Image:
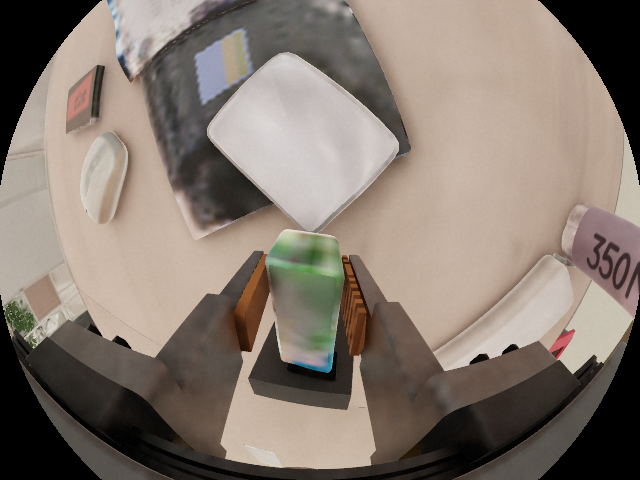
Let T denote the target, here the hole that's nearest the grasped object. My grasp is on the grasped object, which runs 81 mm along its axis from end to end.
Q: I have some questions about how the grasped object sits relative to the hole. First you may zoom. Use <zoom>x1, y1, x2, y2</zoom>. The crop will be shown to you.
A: <zoom>190, 180, 440, 430</zoom>
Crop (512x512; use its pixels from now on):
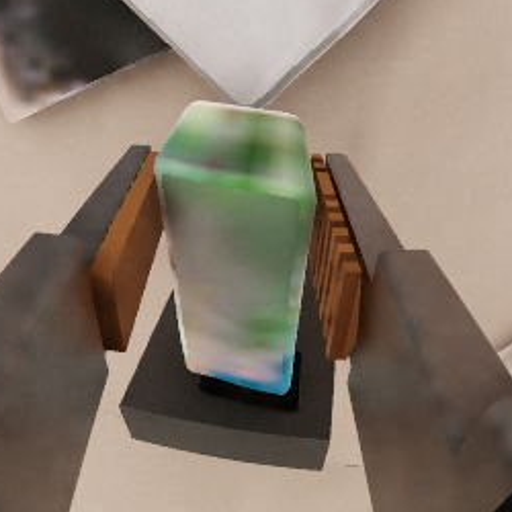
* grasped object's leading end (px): (242, 355)
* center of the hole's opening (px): (253, 375)
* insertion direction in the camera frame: [-0.02, 0.92, 0.39]
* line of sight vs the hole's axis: 36°
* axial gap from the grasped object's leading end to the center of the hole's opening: 10.9 mm
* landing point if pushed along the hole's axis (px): (243, 376)
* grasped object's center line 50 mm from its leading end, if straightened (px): (240, 222)
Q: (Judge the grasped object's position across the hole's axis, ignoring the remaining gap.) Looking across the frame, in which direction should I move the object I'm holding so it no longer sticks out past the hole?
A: To the right.
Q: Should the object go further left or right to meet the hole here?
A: right
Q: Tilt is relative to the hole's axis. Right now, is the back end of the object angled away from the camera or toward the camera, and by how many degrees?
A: Toward the camera, 11 degrees
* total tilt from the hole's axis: 11°
